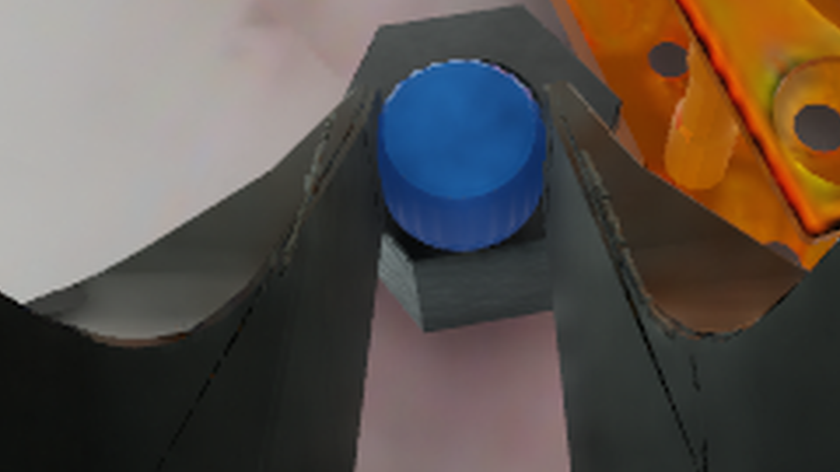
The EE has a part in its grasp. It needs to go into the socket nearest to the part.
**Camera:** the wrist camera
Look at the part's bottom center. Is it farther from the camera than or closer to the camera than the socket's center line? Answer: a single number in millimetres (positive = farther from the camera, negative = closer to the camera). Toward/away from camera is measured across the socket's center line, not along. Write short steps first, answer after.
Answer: Bottom at (462, 172), socket at (471, 123)
Gap along the axis ≈ 14.6 mm
Pushed straight in, it lands at (465, 217)
Its miss has a component of 93.7 px closer to the camera
Scale that way ≈ 6.32 px/mm
Offset = 93.7 / 6.32 = 14.8 mm
=> -14.8
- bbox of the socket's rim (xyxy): [396, 59, 546, 193]
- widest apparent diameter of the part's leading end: 164 px
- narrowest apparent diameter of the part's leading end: 149 px
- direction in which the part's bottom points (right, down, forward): [0.01, 0.59, 0.80]
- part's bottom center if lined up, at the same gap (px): (468, 73)
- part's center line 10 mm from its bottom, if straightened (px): (459, 136)
